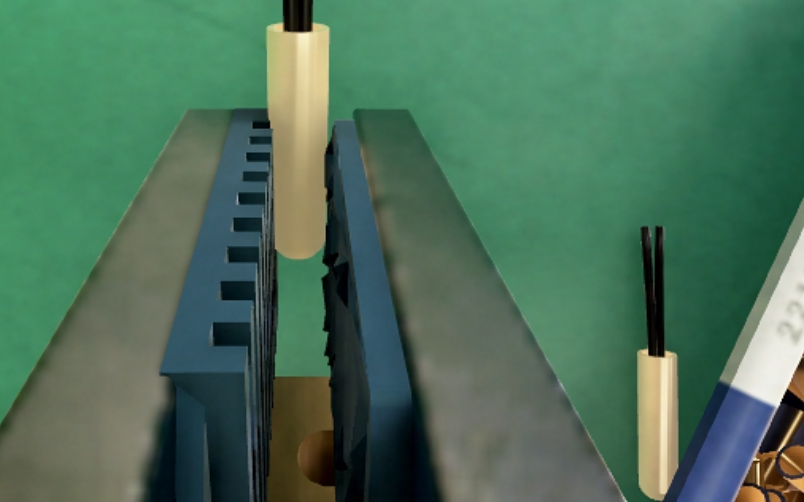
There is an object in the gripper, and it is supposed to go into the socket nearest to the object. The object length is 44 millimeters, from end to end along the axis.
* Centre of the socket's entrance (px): (330, 457)
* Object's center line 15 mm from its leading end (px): (297, 112)
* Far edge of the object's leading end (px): (299, 238)
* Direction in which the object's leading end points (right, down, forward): [-0.01, 0.93, 0.38]
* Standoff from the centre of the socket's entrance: 20 mm
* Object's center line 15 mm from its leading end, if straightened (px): (300, 117)
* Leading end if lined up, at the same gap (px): (338, 305)
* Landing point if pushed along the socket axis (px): (296, 394)
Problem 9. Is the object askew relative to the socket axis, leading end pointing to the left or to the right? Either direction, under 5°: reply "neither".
neither
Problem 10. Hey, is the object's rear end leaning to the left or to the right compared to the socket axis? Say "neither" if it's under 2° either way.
neither
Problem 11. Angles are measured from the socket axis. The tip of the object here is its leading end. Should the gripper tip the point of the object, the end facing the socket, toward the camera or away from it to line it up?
Away from it
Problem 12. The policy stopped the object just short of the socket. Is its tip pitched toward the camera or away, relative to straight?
Its tip is pitched toward the camera.
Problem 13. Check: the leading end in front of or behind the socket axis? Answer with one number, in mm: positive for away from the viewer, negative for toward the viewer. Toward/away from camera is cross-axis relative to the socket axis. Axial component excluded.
9
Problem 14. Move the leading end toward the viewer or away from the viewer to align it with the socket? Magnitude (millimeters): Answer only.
Toward, 9 mm
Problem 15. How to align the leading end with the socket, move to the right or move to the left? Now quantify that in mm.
Right, 4 mm
